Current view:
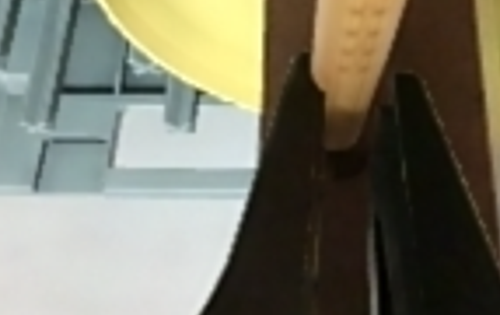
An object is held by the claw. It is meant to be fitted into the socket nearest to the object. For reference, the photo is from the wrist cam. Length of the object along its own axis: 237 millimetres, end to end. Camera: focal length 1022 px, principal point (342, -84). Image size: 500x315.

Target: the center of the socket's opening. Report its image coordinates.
(340, 150)

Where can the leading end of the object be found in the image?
(333, 125)

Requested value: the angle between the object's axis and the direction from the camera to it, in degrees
13

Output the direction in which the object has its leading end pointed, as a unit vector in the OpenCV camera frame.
[-0.06, 0.42, 0.91]

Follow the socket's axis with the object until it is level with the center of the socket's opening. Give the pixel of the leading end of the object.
(365, 169)

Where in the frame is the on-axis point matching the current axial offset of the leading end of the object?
(306, 105)

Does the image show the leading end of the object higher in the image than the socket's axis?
No

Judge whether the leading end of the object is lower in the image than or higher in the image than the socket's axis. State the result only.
Lower

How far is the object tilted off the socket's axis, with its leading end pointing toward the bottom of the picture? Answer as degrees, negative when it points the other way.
-9

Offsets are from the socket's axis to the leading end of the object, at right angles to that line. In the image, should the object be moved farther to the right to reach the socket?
No

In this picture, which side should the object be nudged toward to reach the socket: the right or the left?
It should be nudged toward the left.

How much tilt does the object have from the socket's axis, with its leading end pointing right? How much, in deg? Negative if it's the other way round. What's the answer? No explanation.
-18

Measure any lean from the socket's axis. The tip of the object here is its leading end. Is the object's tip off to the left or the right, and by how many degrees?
The left, 18°
